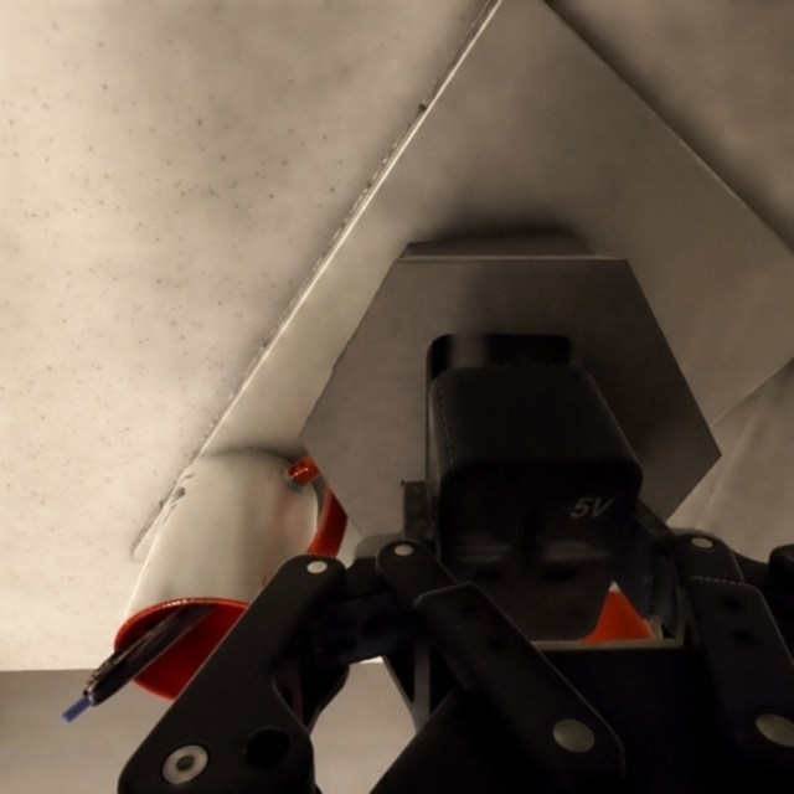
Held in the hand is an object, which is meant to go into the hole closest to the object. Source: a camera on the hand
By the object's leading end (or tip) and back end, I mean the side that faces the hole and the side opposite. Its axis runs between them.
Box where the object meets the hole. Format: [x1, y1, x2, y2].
[240, 220, 680, 660]
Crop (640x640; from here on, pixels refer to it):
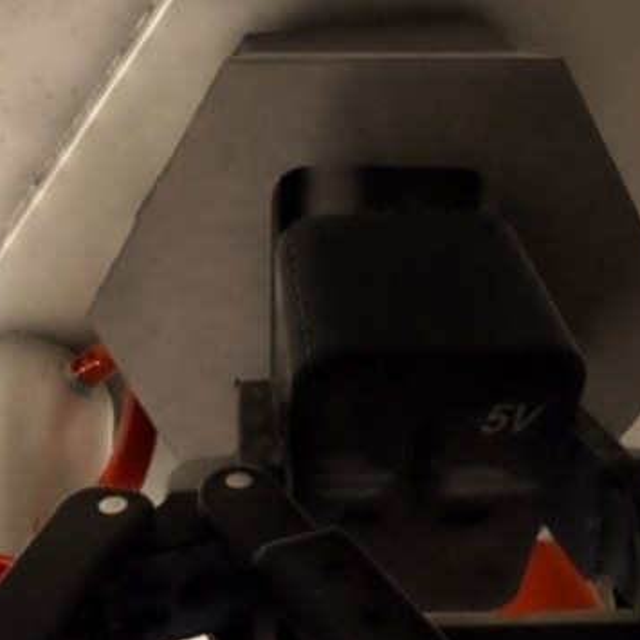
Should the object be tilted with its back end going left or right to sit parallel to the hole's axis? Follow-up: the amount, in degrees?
Left, 6°
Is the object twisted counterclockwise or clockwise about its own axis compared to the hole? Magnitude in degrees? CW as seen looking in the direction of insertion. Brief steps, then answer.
Across its leading end, its midline runs from [274, 358] to [489, 352]
Matched to the hole, that would run from [274, 358] to [489, 352]
So it's rolled about 0°
Answer: 0°
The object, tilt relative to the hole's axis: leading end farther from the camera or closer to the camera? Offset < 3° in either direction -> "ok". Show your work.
Leading end at [382, 355]
30 mm back along its center line: [407, 461]
If it were straight, that would be at [387, 416]
The difference has a component of 51.0 px farther from the camera
At about 4.79 px/mm, that's 51.0 / 4.79 = 10.6 mm
Its back end leans asin(10.6 / 30) = 21° that way, so its leading end points closer to the camera
Answer: Closer
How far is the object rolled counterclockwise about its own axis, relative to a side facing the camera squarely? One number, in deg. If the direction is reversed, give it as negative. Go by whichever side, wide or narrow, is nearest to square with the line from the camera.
-15
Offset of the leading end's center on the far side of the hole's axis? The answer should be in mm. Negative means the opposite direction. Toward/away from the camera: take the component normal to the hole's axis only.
-0.3
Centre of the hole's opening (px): [376, 329]
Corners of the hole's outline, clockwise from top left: [271, 164], [501, 167], [474, 482], [269, 468]
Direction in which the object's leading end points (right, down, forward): [-0.01, -0.58, 0.81]
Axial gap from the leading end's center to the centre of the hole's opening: 17.7 mm
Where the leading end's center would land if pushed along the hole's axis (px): [379, 327]
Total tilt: 22°
